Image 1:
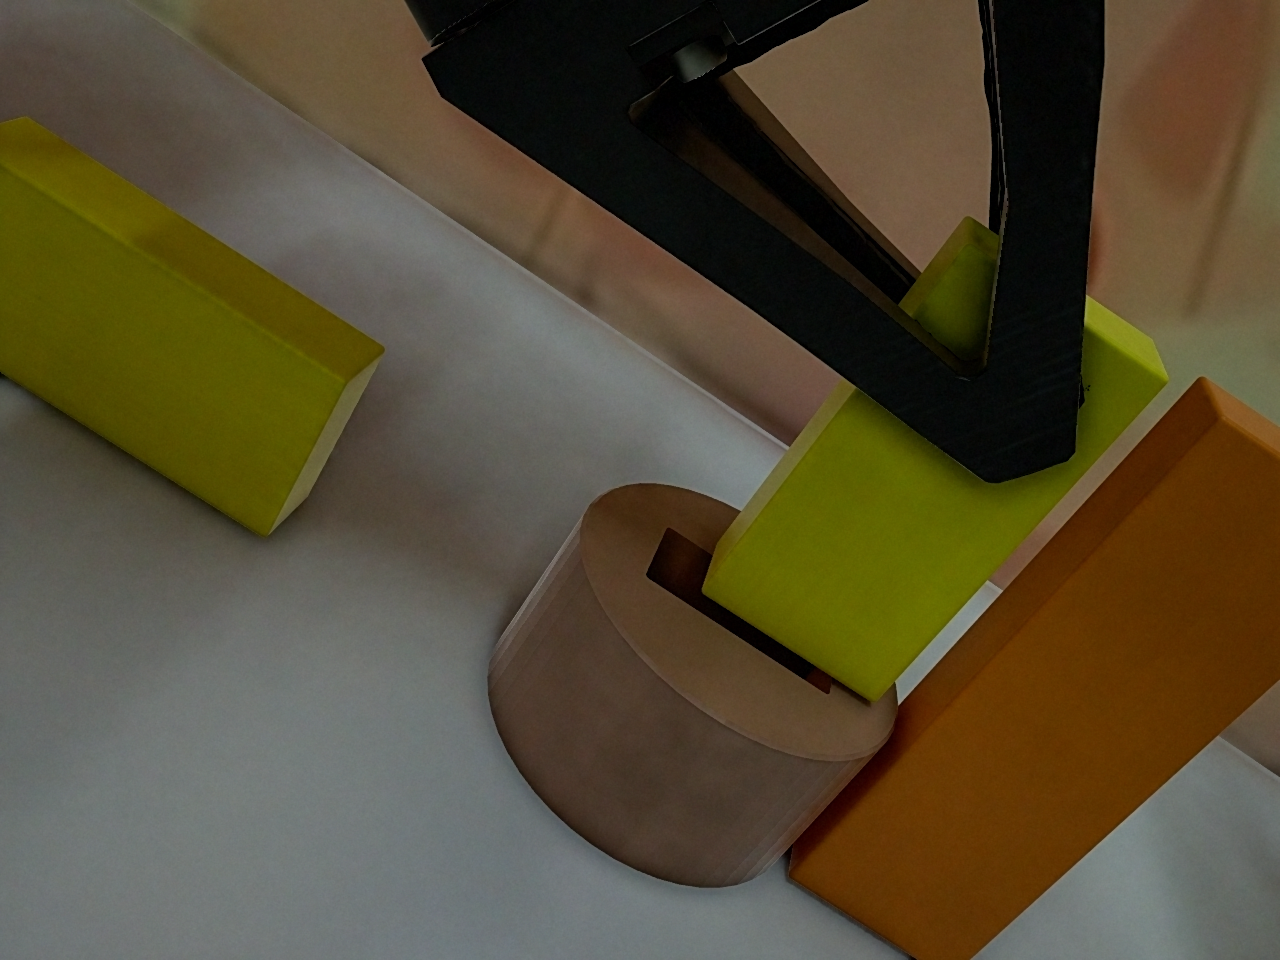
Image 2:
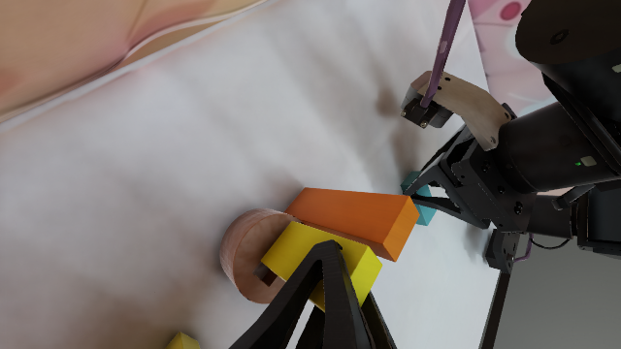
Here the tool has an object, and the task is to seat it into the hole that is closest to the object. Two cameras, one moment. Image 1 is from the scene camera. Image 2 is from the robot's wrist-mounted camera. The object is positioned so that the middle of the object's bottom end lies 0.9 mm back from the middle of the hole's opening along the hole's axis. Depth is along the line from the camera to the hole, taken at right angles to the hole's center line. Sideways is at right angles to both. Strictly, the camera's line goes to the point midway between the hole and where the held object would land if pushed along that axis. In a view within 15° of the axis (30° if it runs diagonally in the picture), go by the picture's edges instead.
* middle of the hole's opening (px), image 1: (745, 608)
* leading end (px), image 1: (792, 622)
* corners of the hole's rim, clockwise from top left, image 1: (667, 526), (838, 637), (829, 696), (644, 576)
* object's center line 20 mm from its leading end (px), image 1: (875, 523)
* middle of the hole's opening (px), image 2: (277, 258)
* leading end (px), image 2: (284, 246)
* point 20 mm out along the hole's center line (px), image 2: (295, 269)
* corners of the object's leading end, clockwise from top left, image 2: (291, 220), (305, 234), (275, 274), (259, 260)
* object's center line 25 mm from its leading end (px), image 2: (308, 259)
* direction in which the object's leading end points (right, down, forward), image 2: [-0.59, -0.01, 0.81]
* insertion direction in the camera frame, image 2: [-0.58, 0.00, 0.81]
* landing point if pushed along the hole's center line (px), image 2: (283, 246)
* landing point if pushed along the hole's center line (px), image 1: (788, 627)
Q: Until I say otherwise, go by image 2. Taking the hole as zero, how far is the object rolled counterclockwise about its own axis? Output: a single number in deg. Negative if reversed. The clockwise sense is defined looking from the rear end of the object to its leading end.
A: 1.1
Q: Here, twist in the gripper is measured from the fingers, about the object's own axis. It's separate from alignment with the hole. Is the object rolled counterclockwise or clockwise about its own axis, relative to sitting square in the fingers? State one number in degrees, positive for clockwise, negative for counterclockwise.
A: 0.3
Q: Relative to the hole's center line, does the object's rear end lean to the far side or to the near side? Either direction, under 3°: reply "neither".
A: neither
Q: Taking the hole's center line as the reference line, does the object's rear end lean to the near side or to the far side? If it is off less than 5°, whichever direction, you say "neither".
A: neither
